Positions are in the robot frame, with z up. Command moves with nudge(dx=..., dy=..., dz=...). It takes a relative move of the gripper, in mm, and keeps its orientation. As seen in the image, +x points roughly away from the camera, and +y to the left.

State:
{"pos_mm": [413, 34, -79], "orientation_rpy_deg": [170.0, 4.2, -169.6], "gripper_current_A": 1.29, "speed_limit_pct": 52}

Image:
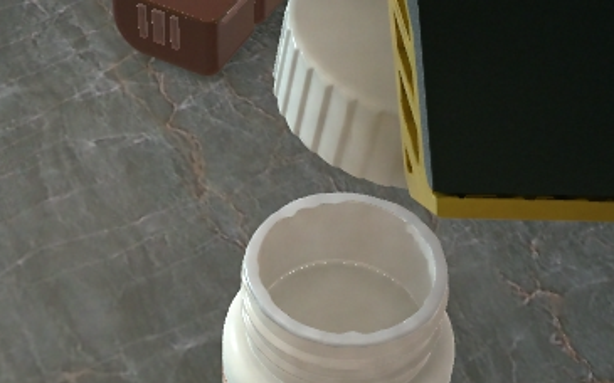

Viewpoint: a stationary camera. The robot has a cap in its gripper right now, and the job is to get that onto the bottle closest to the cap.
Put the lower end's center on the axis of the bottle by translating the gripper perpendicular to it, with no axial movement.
nudge(dx=-11, dy=7, dz=0)
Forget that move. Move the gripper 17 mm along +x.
nudge(dx=17, dy=0, dz=0)
